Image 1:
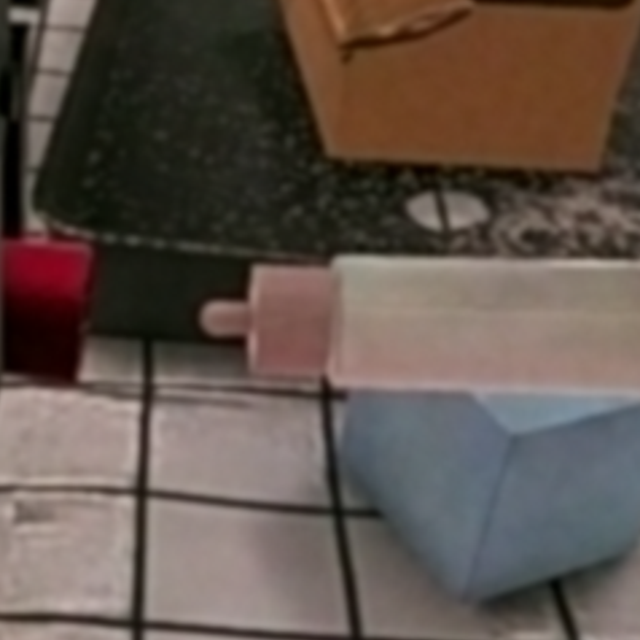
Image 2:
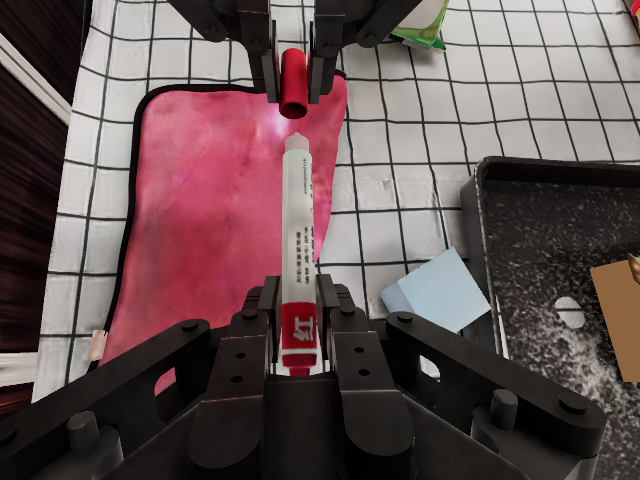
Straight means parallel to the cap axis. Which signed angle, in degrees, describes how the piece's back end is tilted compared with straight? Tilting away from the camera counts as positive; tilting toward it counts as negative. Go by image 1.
-2°
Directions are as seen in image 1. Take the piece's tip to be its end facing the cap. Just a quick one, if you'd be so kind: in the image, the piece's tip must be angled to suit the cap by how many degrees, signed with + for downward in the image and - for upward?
-4°
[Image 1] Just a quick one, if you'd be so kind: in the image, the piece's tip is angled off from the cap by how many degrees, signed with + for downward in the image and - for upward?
+4°
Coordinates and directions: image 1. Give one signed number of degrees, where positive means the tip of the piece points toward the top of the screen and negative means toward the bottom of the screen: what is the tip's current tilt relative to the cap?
-4
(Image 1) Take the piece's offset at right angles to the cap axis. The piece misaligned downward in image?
No
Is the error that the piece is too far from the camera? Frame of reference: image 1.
Yes
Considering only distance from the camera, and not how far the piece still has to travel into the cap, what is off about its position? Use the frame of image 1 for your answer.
It is too far from the camera
